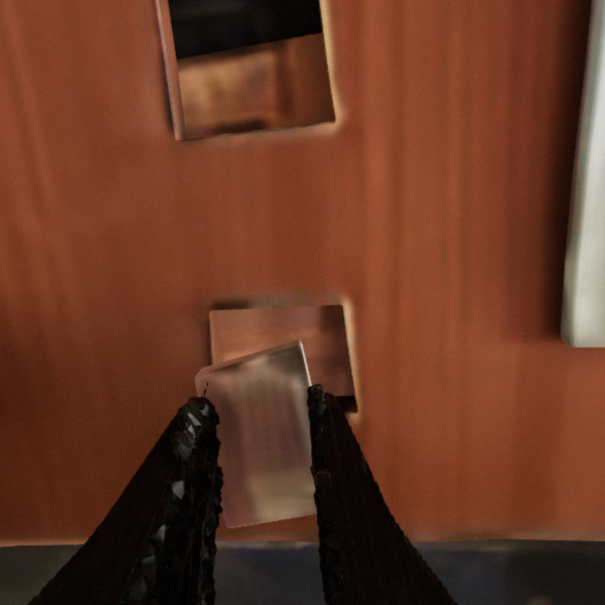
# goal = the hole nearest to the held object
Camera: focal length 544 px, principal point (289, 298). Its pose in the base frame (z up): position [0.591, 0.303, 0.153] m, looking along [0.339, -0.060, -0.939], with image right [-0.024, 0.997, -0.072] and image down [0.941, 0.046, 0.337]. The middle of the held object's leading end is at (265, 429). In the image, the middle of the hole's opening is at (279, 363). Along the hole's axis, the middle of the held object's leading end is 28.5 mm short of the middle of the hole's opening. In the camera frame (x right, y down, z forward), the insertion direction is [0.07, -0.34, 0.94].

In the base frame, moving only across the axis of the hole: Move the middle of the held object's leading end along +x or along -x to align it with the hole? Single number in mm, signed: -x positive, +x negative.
0.7
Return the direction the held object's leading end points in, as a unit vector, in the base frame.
[0.21, -0.03, -0.98]
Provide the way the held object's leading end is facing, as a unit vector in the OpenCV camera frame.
[0.04, -0.13, 0.99]
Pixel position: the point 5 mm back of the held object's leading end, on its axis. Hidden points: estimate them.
(263, 439)
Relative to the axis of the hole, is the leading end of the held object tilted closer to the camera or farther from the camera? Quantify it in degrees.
farther, 12°
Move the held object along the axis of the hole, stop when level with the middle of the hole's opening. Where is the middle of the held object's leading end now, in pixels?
(278, 366)
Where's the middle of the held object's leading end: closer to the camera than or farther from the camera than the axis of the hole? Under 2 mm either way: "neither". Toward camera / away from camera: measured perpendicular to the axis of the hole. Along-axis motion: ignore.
neither
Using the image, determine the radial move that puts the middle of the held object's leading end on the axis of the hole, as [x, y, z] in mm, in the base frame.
[-0.7, 0.2, 0.0]
